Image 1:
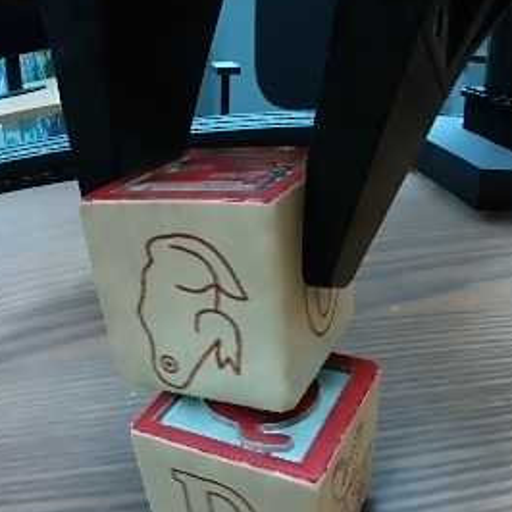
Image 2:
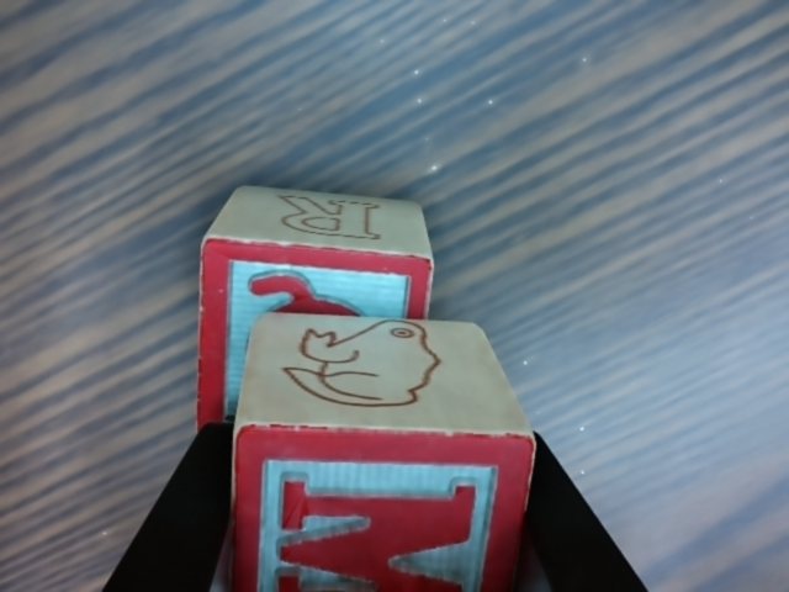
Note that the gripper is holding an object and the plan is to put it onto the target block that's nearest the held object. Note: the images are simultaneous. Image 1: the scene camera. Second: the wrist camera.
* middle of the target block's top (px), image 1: (261, 392)
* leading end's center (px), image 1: (242, 346)
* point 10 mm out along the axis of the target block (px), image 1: (258, 335)
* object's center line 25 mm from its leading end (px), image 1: (223, 200)
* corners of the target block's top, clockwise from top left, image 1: (222, 326), (384, 361), (319, 487), (123, 427)
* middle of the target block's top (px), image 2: (310, 353)
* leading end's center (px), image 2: (360, 418)
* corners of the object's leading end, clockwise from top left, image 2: (252, 309), (483, 321), (457, 515), (245, 510)
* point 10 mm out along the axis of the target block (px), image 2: (305, 386)
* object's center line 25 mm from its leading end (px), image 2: (373, 529)
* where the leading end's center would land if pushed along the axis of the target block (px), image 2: (361, 413)
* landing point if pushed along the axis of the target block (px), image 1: (242, 354)
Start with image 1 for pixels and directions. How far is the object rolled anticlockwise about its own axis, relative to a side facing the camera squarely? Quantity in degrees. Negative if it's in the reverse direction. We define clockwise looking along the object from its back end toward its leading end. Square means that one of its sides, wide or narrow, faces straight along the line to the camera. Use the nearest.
-31
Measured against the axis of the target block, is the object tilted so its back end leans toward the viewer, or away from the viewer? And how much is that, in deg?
away, 2°
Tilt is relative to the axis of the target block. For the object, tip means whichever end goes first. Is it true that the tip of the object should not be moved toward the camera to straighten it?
Yes
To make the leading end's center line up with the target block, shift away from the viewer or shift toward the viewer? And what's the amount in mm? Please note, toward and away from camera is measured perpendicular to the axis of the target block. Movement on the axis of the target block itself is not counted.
toward, 10.9 mm
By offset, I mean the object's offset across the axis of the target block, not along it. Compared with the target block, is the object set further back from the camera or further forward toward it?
Further back
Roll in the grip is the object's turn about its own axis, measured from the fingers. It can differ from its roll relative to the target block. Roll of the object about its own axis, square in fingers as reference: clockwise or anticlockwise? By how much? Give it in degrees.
clockwise, 1°
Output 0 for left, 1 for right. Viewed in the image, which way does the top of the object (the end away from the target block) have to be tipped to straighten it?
1
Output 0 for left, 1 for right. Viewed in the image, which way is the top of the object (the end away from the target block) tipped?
0
